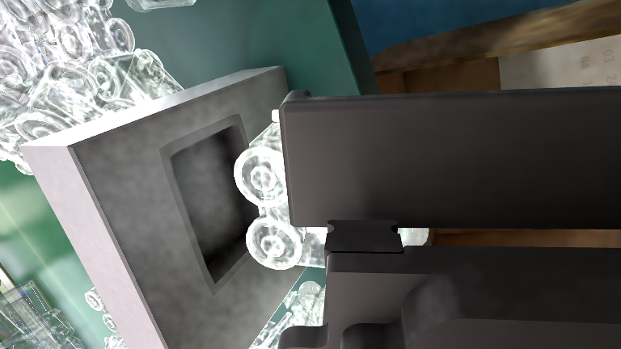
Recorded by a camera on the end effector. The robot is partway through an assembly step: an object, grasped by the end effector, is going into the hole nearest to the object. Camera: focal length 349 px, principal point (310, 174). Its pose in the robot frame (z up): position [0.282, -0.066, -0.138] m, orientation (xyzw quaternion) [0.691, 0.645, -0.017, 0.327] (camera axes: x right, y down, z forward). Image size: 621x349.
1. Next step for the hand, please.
Tilt the object's rear end 3 degrees toward the bottom of the picture and 16 degrees to the near side, pivoting on its leading end. Move the object 4.9 mm toward the bottom of the picture and 6.0 mm to the near side. Then guide it straight in.
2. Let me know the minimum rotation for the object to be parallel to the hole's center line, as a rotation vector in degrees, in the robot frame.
[15, 0, 6]
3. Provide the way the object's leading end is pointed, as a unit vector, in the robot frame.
[-0.09, -0.96, 0.26]
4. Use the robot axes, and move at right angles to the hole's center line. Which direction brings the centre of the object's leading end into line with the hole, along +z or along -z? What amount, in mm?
+z, 7.7 mm
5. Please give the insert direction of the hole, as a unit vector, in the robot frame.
[0.00, -1.00, 0.00]
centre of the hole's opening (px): (226, 200)
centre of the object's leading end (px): (255, 190)
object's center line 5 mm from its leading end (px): (267, 191)
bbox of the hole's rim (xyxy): [166, 120, 267, 286]
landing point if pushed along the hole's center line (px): (237, 189)
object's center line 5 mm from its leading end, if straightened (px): (266, 191)
